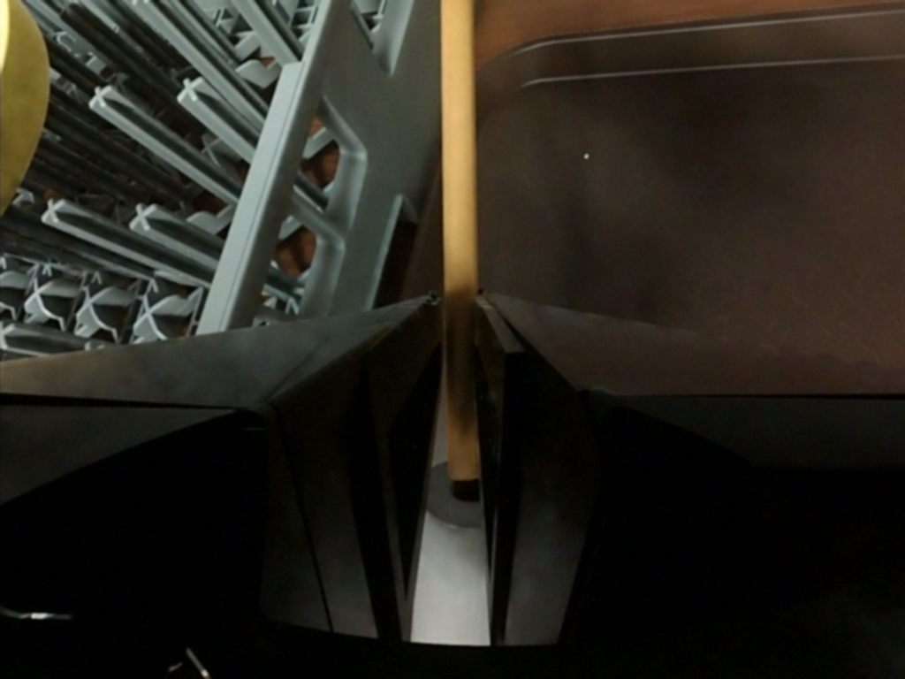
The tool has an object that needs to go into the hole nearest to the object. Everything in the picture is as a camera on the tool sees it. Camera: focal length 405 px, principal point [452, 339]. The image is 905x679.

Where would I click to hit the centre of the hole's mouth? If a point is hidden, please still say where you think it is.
[470, 489]

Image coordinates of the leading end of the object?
[463, 476]

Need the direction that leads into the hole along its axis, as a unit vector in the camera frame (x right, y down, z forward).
[-0.04, 0.95, 0.30]

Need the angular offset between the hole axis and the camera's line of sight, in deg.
52 degrees

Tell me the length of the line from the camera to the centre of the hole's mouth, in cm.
11.1 cm

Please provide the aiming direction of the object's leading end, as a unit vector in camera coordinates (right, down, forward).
[0.01, 1.00, -0.03]

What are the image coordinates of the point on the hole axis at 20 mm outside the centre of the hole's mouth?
[474, 419]

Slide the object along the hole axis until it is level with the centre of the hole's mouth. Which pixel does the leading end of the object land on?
[461, 513]

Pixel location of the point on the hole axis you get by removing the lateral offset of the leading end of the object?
[472, 454]

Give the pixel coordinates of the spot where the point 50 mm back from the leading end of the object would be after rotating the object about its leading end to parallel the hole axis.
[476, 254]

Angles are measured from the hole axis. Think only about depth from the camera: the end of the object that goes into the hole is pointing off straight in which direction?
Toward the camera

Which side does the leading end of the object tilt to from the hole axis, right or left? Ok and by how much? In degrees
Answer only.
Right, 4 degrees

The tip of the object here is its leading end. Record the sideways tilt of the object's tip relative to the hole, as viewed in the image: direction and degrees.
Right, 4°

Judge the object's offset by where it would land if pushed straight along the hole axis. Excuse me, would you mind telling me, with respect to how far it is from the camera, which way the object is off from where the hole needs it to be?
Too near the camera
